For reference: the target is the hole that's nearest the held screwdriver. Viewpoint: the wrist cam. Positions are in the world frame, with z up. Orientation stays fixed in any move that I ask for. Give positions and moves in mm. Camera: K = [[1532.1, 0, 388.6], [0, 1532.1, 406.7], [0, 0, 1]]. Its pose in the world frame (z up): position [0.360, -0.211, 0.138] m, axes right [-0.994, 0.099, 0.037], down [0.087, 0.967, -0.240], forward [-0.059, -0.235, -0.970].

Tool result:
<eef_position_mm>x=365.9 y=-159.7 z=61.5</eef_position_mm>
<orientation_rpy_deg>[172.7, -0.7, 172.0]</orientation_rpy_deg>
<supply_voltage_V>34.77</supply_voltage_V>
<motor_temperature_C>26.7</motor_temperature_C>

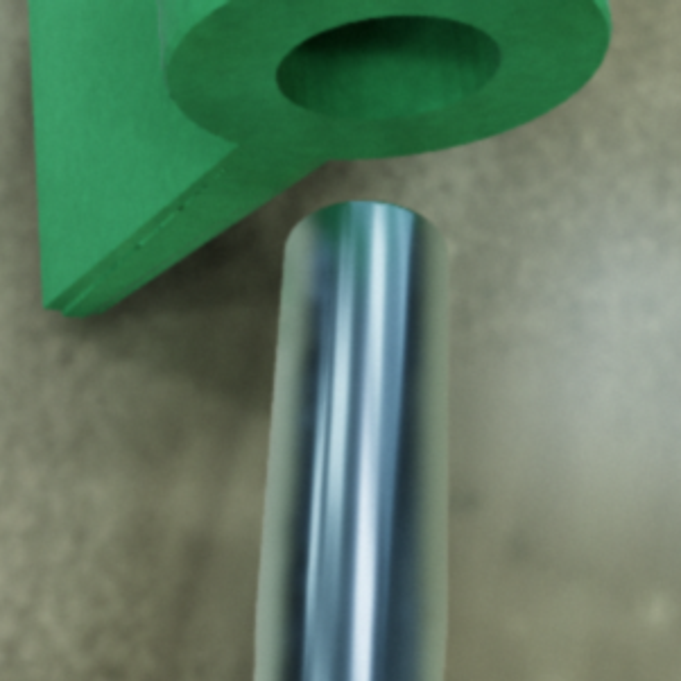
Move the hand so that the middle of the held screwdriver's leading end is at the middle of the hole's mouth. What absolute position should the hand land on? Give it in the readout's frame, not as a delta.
x=363.6 y=-170.1 z=66.2
